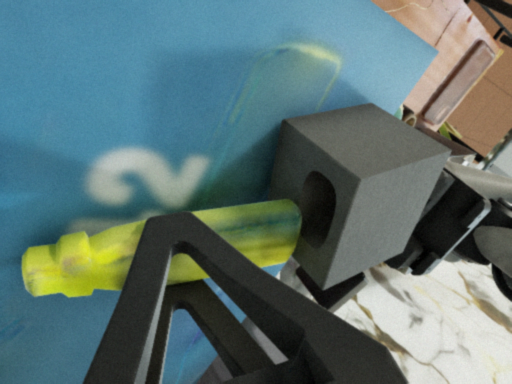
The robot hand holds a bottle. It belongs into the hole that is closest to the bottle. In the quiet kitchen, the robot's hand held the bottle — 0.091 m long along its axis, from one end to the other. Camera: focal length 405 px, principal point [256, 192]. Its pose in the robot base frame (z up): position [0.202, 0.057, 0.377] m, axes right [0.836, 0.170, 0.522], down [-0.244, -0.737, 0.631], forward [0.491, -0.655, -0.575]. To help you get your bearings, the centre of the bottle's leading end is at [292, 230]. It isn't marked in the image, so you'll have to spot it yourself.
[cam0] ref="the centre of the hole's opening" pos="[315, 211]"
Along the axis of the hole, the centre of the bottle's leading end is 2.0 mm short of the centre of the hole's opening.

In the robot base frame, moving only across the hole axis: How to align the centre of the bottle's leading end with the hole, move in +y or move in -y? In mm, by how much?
+y, 14.8 mm
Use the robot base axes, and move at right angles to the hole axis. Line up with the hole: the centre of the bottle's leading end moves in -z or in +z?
+z
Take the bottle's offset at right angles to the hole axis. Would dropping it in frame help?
No
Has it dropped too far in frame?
Yes
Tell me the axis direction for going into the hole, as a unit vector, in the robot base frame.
[1.00, 0.00, 0.00]
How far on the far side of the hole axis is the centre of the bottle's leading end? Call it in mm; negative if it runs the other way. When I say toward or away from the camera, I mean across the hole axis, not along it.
+15.3
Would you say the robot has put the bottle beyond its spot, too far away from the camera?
Yes
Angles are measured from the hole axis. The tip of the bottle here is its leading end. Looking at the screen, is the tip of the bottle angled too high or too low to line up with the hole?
Too low
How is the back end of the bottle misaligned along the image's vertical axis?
Tilted up
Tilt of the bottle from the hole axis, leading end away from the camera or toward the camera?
Toward
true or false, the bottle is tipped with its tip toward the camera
true
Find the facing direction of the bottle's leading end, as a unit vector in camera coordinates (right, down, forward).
[0.92, -0.11, 0.38]
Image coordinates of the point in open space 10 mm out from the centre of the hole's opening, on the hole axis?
[292, 218]
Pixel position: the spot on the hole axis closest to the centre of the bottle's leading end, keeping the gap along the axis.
[310, 212]
